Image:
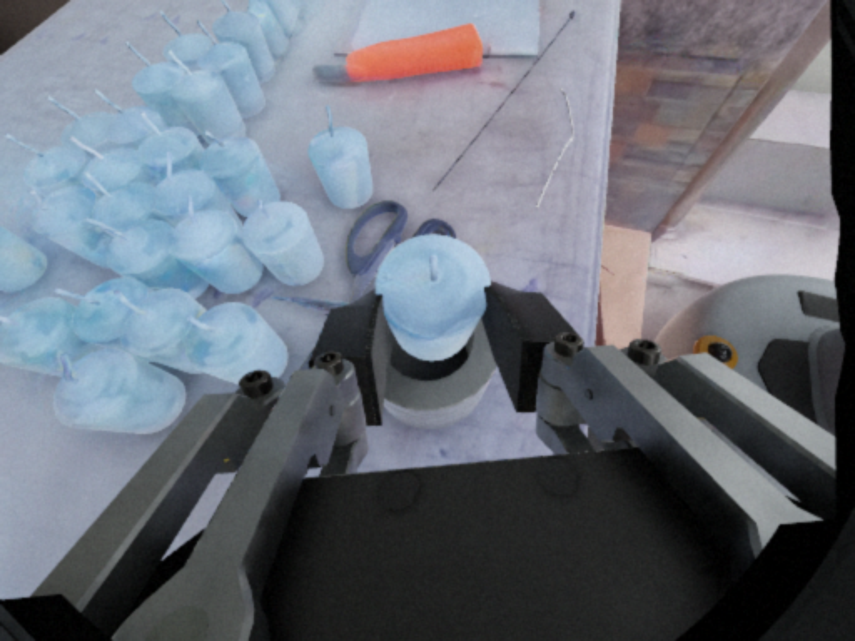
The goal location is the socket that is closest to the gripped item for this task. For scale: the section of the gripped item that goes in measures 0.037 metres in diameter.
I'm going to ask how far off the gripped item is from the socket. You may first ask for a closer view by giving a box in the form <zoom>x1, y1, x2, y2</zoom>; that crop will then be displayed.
<zoom>310, 150, 550, 390</zoom>
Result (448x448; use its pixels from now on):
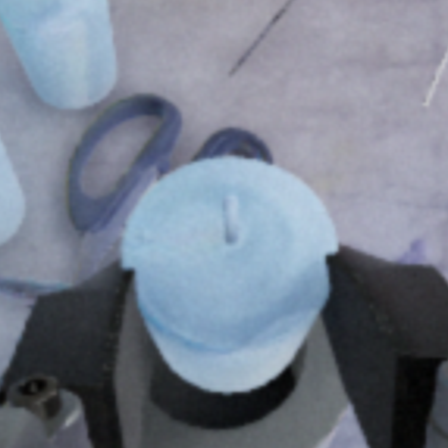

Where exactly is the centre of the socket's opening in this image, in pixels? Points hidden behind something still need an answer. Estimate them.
(218, 344)

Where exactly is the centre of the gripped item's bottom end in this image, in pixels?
(228, 324)

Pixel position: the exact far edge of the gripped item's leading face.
(223, 260)

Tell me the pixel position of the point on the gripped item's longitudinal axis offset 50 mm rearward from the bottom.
(230, 220)

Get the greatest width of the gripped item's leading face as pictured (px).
144 px

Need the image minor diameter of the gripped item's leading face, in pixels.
134 px

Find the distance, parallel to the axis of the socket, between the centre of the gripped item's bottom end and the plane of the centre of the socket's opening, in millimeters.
3.6 mm

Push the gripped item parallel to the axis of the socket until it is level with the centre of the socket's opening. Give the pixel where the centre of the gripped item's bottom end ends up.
(228, 331)

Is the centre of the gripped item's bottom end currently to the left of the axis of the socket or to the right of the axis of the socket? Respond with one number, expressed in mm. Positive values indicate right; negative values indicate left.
2.5

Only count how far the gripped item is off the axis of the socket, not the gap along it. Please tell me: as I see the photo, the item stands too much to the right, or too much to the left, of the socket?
Too much to the right

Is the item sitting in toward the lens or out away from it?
out

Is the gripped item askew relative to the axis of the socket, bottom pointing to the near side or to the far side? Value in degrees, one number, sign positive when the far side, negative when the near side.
4

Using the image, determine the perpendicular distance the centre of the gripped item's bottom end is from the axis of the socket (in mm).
4.1 mm
